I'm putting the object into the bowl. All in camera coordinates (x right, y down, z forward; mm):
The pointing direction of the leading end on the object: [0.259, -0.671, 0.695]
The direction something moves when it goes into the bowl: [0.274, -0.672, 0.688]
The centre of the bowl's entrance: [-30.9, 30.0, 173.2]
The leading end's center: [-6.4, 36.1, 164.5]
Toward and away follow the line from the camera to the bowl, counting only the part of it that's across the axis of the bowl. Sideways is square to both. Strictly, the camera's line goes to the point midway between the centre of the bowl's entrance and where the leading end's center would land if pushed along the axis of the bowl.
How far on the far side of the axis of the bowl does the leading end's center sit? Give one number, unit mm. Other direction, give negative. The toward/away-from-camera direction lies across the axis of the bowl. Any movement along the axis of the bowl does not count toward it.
-9.6
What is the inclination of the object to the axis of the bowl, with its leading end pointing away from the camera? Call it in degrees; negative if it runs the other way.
1
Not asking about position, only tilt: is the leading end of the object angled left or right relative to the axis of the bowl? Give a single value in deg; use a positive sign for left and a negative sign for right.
1
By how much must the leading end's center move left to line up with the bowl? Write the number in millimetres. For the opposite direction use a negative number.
24.7
